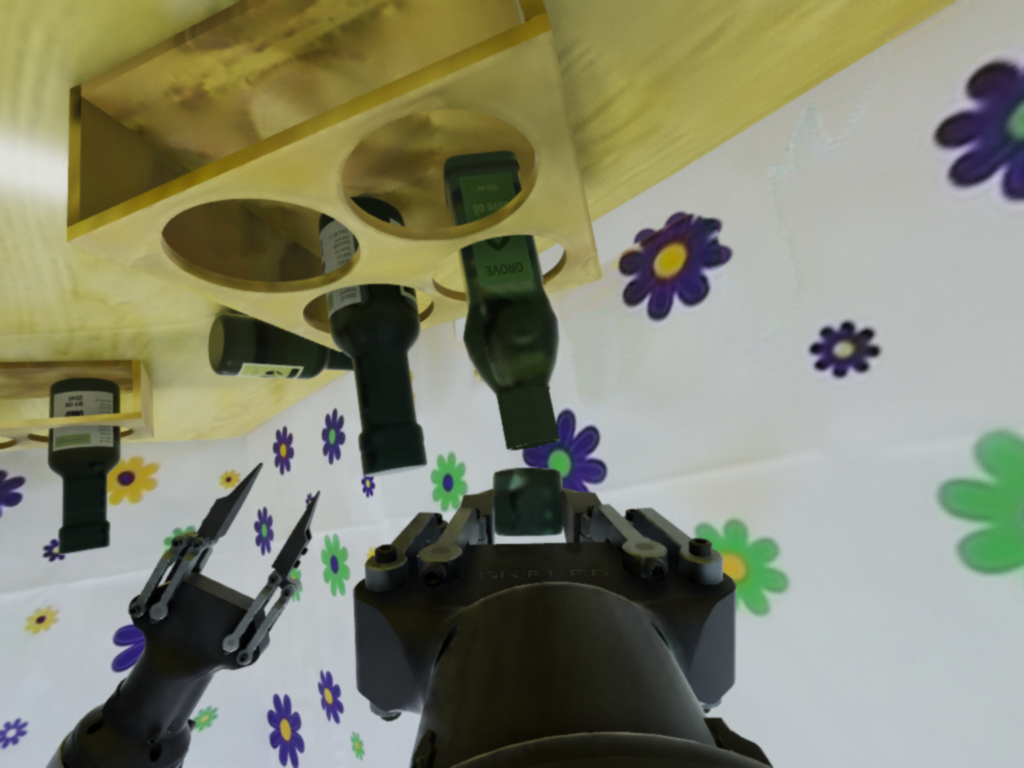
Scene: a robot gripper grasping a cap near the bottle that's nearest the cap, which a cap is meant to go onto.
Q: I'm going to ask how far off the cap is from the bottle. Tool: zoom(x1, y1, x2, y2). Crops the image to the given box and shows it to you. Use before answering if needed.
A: zoom(440, 400, 610, 570)
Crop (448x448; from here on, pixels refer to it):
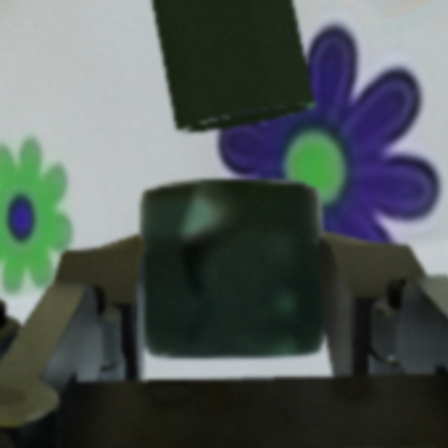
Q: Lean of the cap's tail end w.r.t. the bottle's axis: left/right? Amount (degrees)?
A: left, 9.8°
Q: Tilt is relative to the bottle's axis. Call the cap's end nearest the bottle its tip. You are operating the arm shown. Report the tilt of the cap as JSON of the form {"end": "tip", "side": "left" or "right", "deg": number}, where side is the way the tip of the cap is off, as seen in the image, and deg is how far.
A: {"end": "tip", "side": "right", "deg": 9.8}
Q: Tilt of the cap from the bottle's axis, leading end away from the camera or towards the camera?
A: away
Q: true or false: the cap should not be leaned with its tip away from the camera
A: true
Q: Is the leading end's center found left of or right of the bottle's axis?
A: left
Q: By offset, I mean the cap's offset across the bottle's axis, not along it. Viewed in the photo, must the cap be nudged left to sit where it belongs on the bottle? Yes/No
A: No
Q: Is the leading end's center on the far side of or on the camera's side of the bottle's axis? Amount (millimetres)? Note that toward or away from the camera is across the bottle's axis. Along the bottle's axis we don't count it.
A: Can't tell exactly from this view: probably between 11 mm to the camera's side and 11 mm to the far side. A closer look or another angle would help.
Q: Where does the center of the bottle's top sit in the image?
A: [247, 118]
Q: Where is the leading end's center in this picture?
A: [230, 185]
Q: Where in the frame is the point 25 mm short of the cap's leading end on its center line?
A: [233, 333]
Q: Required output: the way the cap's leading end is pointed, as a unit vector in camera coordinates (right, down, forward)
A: [-0.02, -0.96, 0.27]
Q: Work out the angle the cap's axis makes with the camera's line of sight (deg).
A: 84.8°
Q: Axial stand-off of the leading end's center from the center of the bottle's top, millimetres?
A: 11 mm
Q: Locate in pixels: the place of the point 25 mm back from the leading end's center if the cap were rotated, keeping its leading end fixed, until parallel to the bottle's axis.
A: [258, 330]
